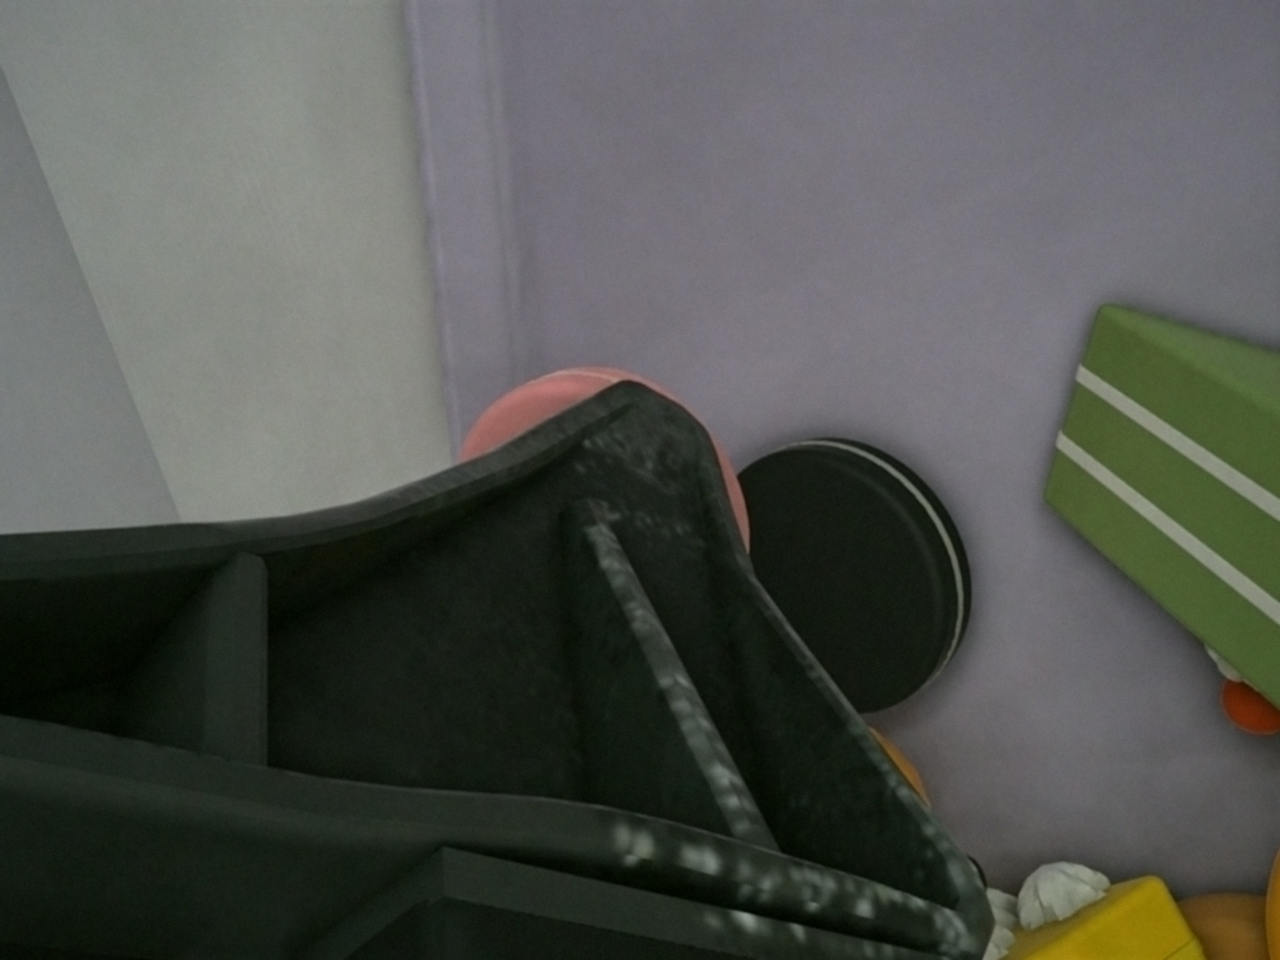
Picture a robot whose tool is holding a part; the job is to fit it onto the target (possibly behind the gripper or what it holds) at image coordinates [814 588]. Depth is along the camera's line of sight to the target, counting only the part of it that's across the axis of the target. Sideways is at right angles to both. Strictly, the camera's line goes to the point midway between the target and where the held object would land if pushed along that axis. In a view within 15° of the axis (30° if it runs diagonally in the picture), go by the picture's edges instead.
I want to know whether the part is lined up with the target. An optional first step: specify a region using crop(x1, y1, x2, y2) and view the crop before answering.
crop(350, 80, 1140, 870)
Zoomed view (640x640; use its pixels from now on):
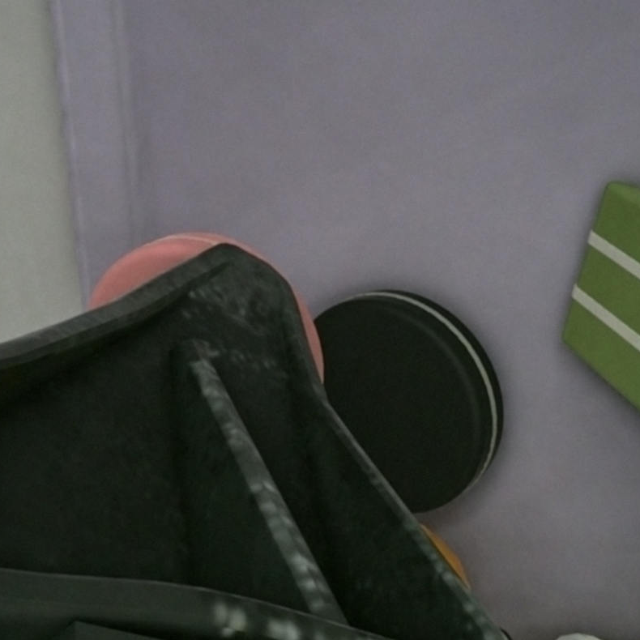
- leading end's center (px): (215, 350)
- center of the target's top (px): (376, 411)
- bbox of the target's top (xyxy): [285, 304, 479, 516]
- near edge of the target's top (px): (463, 371)
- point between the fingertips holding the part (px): (117, 332)
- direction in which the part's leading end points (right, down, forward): [0.50, -0.31, 0.81]
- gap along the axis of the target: 35.7 mm
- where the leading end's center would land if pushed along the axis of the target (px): (328, 300)
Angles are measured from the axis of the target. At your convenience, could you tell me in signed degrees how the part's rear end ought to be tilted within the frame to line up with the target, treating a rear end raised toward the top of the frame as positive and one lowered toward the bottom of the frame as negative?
+6°
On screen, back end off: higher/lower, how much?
Lower, 6°
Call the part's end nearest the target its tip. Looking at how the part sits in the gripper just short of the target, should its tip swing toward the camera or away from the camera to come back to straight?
Its tip should swing 7° toward the camera.
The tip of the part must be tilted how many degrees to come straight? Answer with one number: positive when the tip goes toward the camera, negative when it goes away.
+7°
